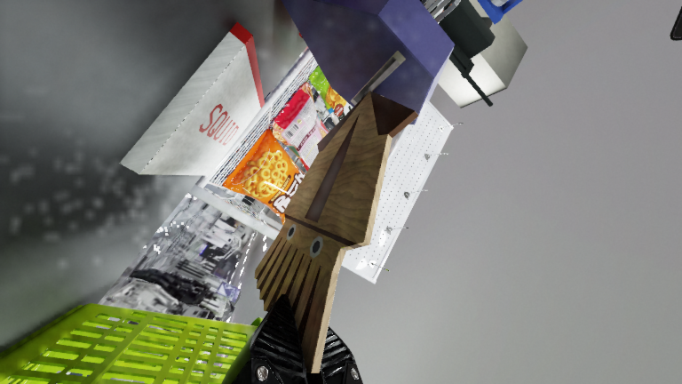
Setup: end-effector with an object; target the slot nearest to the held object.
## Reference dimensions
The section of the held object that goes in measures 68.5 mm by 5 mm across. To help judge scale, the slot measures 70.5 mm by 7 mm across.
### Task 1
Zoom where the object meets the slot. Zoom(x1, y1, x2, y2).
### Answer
zoom(130, 0, 490, 360)
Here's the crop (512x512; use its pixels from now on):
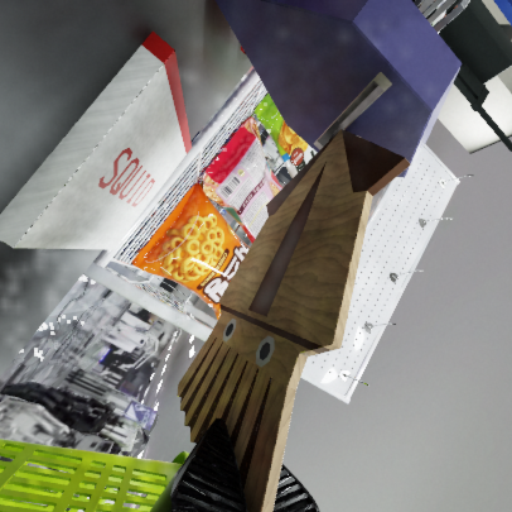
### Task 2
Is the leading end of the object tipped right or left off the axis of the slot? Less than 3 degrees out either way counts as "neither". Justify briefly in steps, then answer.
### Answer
Leading end at (344, 131)
50 mm back along its center line: (314, 196)
If it were straight, that would be at (303, 191)
The difference has a component of 12.0 px right
At about 1.67 px/mm, that's 12.0 / 1.67 = 7.2 mm
Its back end leans asin(7.2 / 50) = 8° that way, so its leading end points left
Answer: left
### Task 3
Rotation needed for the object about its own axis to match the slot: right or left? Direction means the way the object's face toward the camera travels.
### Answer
left
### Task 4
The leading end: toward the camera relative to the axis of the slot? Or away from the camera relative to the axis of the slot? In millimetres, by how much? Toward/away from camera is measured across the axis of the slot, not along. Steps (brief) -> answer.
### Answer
Leading end at (344, 131), slot at (344, 120)
Gap along the axis ≈ 1.2 mm
Pushed straight in, it lands at (344, 129)
Its miss has a component of 7.3 px away from the camera
Scale that way ≈ 1.1 px/mm
Offset = 7.3 / 1.1 = 6.6 mm
Answer: away, 6.6 mm
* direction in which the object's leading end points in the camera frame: [0.39, -0.89, 0.21]
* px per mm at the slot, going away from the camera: 1.1
